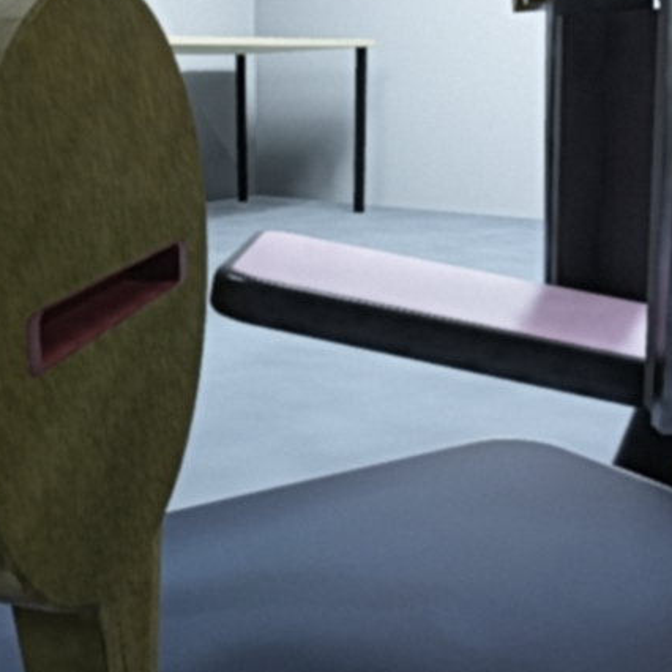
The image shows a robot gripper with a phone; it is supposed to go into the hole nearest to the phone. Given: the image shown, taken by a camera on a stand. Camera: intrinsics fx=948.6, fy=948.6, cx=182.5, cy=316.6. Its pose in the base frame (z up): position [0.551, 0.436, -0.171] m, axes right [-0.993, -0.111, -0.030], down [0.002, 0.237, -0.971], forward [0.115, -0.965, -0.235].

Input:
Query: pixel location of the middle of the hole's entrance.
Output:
[122, 294]
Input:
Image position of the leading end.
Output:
[232, 263]
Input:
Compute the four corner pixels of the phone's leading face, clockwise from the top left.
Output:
[211, 267], [254, 228], [248, 260], [203, 311]
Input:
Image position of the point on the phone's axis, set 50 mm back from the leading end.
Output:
[480, 314]
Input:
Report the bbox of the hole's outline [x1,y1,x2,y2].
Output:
[40, 245, 180, 361]
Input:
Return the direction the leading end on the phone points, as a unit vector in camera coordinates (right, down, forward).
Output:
[-0.97, -0.21, 0.14]
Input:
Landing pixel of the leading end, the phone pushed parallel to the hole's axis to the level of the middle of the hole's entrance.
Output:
[139, 260]
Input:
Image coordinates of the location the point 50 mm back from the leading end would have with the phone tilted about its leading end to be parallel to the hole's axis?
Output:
[489, 270]
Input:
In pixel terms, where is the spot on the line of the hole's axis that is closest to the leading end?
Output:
[219, 298]
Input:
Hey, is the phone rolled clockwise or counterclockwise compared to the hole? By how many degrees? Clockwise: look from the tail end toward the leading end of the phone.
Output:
Clockwise, 3°
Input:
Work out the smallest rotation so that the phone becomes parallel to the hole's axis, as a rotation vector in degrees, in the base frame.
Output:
[2, 11, -7]
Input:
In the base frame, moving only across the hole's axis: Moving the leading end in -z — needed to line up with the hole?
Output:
Yes
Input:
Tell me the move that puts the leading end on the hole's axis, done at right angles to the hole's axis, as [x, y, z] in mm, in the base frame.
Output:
[2.0, 10.0, -5.1]
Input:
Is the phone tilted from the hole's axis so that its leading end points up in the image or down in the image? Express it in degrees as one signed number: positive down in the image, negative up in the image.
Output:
-10
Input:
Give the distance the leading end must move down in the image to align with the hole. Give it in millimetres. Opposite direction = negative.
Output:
7.1
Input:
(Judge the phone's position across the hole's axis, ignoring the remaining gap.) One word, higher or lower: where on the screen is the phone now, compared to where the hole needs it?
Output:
higher
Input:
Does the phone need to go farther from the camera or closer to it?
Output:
Closer to the camera, by 9.0 mm.
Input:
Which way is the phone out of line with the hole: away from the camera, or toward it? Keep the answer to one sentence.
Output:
It is out of line away from the camera.
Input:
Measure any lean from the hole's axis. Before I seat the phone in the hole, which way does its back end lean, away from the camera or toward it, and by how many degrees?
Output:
Away from the camera, by 9 degrees.
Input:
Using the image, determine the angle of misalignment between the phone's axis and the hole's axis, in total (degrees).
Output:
13°
